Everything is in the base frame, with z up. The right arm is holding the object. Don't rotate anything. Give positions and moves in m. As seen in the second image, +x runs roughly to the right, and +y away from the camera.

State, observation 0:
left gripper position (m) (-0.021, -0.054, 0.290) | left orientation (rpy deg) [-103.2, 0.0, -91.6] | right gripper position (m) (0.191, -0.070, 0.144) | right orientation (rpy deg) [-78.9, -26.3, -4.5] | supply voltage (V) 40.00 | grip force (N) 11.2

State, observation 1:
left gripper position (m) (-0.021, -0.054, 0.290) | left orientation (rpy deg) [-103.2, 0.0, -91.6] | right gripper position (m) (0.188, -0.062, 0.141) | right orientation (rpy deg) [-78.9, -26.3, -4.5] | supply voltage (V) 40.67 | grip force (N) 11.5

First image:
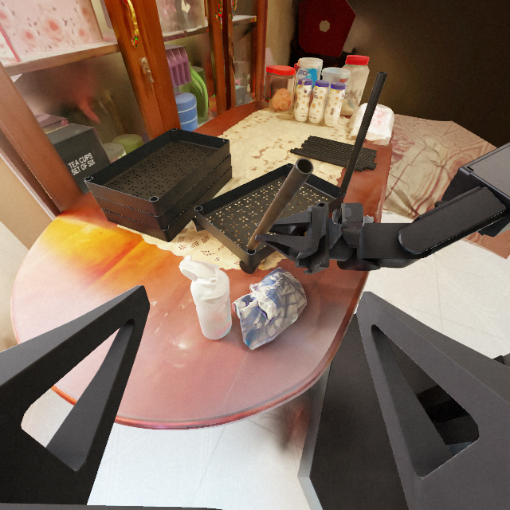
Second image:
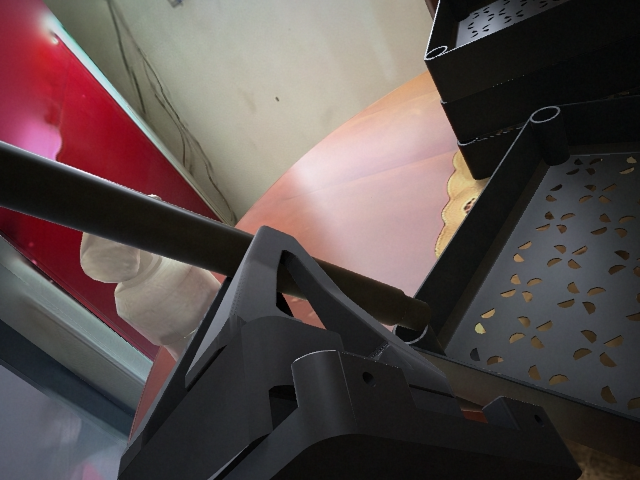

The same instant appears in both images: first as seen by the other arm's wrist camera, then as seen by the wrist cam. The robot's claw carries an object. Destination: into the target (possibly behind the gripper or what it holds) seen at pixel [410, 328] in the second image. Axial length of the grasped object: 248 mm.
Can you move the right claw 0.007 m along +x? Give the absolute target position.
(0.195, -0.062, 0.141)
